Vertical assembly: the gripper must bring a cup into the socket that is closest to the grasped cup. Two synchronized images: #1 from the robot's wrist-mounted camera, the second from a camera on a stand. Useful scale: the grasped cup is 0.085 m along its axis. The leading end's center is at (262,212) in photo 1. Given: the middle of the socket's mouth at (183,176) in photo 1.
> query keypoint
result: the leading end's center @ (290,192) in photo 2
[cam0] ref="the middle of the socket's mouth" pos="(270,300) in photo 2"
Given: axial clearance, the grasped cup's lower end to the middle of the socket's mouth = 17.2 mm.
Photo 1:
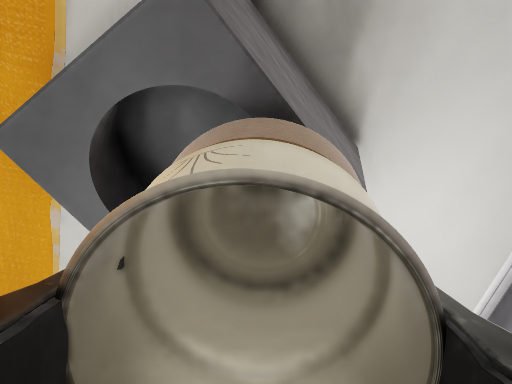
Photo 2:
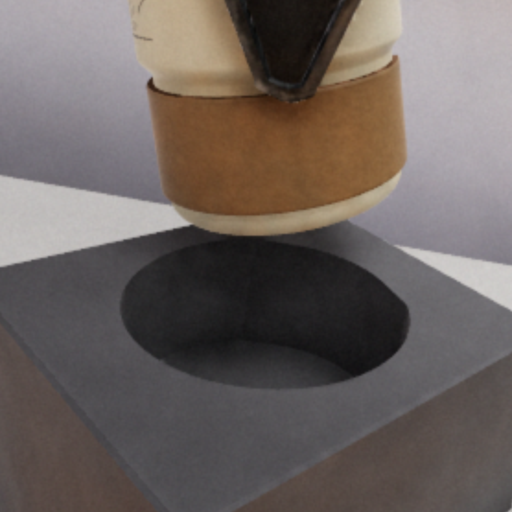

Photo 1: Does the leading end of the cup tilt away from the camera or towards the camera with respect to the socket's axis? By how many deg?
Away, 13 degrees

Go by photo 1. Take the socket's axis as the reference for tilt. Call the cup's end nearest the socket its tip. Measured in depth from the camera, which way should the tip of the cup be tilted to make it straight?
Toward the camera

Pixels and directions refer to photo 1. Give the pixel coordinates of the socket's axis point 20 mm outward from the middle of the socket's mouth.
(172,205)

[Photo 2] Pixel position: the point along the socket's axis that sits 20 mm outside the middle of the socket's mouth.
(280,227)

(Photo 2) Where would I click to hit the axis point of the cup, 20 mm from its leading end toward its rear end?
(282,126)

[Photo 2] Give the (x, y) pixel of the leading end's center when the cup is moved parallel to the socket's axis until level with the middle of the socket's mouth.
(282,247)

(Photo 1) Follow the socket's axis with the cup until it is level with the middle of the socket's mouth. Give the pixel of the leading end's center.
(264,186)

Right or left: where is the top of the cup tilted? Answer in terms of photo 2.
left
